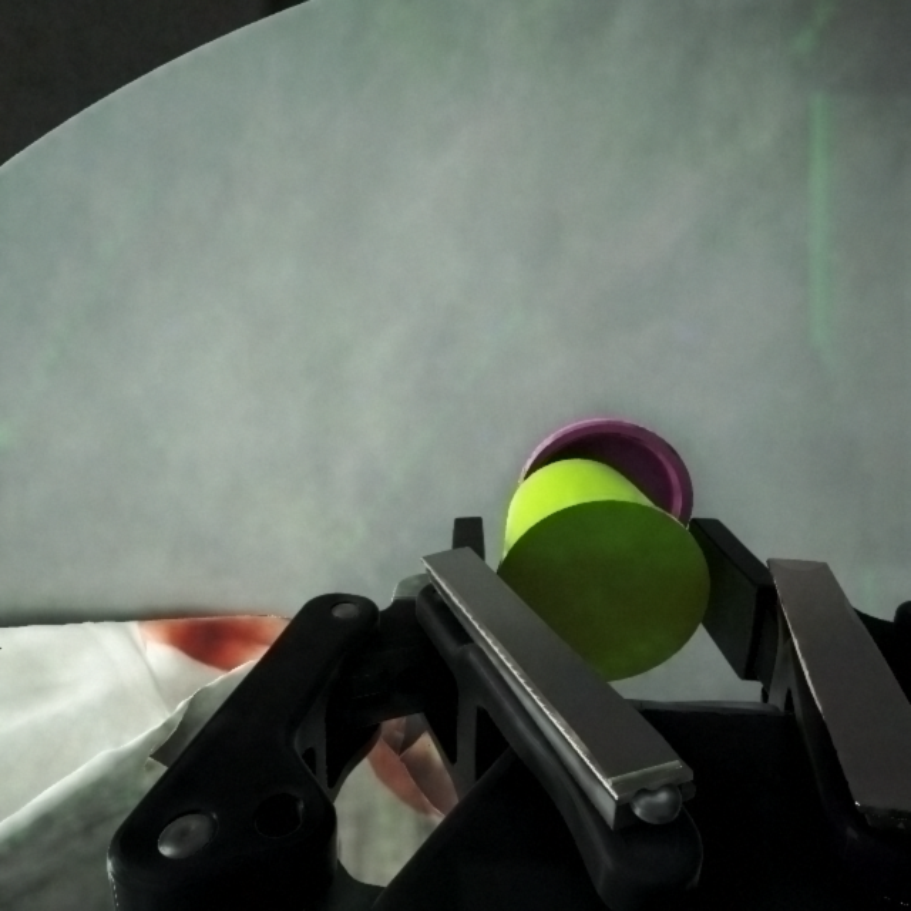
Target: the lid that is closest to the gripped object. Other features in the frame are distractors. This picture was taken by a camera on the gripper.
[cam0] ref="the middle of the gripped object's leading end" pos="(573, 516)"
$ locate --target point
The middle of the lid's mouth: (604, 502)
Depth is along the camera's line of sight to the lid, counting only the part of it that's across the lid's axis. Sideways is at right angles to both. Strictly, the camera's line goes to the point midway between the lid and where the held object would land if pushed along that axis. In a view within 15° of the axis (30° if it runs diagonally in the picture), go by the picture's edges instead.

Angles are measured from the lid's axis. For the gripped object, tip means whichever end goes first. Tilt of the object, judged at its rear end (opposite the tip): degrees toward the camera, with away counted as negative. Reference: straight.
-7°
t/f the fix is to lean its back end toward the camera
true
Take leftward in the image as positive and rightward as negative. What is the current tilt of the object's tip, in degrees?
2°
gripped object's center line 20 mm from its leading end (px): (586, 544)
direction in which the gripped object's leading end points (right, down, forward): [0.00, -0.28, 0.96]
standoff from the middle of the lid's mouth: 3.3 mm
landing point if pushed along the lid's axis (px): (571, 513)
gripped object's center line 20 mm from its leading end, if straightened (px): (580, 537)
